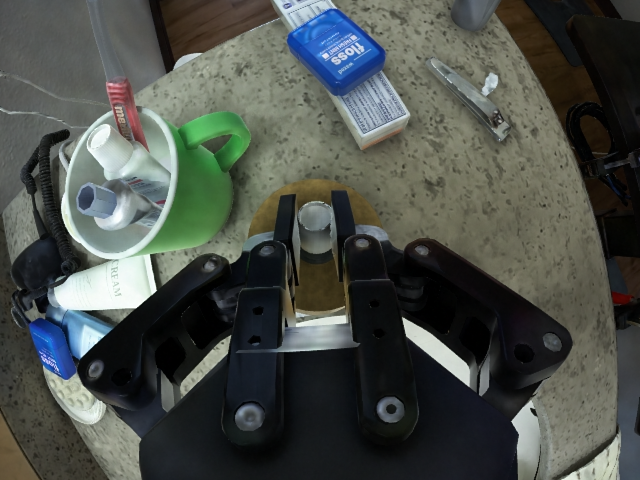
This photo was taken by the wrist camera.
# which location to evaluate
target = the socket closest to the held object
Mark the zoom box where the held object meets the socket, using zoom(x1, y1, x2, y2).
zoom(280, 190, 380, 290)
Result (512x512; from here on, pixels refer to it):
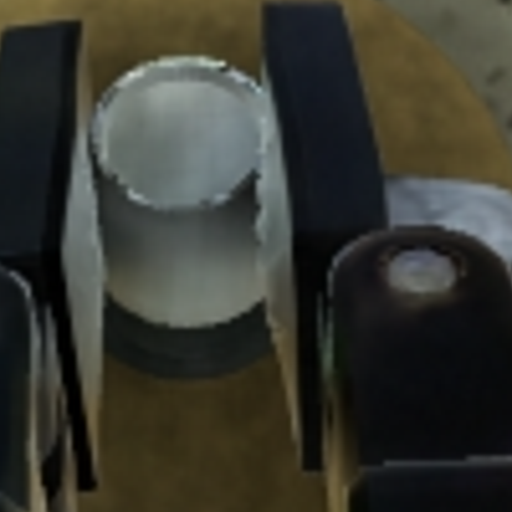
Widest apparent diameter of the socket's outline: 204 px
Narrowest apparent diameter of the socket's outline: 193 px
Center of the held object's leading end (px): [190, 239]
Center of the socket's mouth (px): [188, 259]
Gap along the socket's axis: 8.6 mm
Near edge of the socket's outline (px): [177, 358]
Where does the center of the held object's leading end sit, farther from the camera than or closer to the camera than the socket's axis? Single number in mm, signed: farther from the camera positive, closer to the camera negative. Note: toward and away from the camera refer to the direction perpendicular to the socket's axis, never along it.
-0.7
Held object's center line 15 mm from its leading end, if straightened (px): [196, 184]
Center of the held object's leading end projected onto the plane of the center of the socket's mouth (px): [188, 266]
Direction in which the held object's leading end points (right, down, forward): [0.04, 0.44, 0.89]
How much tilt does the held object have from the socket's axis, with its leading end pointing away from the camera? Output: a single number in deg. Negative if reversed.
-9
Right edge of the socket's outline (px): [290, 270]
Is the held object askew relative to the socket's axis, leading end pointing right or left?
Right
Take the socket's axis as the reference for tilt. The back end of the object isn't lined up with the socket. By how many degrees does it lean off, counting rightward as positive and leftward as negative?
-5°
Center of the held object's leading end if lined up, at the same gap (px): [191, 232]
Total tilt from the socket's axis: 10°
